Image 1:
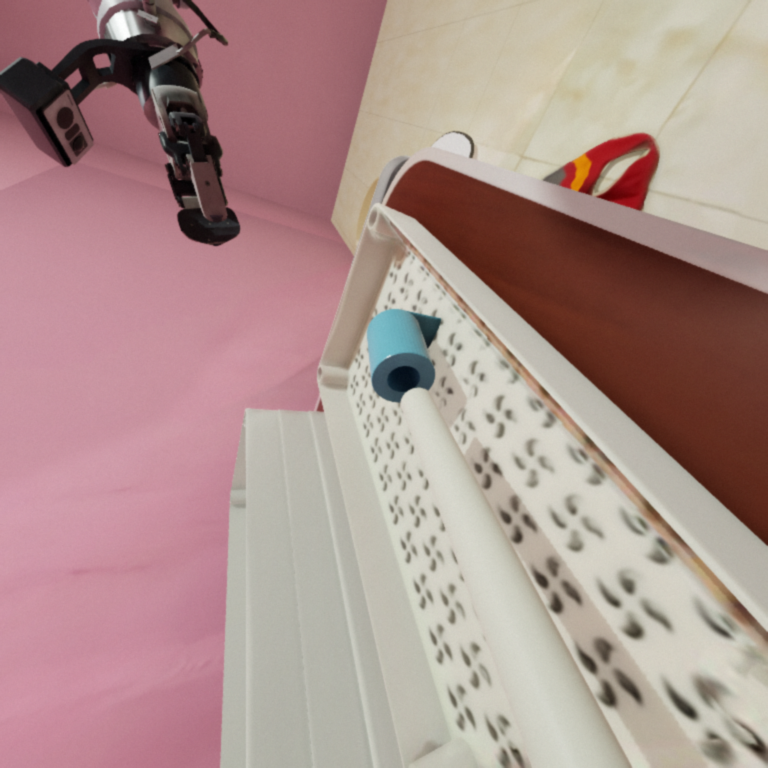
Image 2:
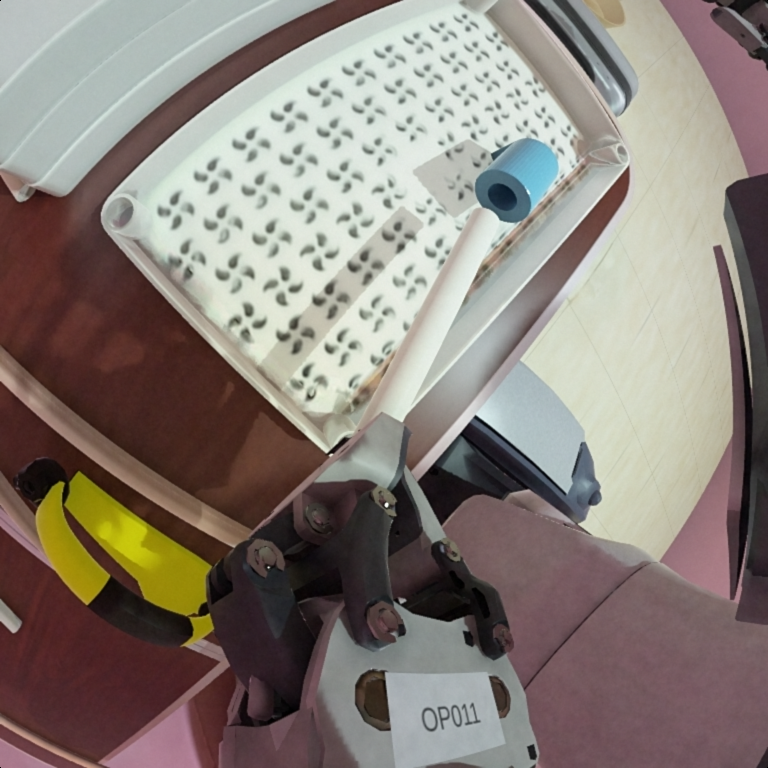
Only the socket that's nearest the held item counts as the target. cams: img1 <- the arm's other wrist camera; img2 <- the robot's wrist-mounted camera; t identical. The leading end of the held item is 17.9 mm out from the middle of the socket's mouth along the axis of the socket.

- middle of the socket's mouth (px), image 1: (403, 379)
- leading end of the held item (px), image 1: (416, 401)
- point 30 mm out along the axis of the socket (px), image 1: (412, 421)
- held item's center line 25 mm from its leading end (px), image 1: (430, 434)
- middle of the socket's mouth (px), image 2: (502, 197)
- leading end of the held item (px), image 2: (485, 218)
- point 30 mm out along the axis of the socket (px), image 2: (476, 226)
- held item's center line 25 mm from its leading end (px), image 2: (467, 252)
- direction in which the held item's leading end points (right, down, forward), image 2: [0.46, -0.87, 0.20]
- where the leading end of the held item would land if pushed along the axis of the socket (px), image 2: (499, 201)
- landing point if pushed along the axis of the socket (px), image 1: (410, 378)
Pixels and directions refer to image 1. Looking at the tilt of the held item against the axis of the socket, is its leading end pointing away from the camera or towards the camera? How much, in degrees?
9 degrees away
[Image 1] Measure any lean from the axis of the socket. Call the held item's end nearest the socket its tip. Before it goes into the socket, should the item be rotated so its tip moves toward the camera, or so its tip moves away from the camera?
It should be rotated so its tip moves toward the camera.
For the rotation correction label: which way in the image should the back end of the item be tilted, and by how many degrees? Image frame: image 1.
Left, 6°
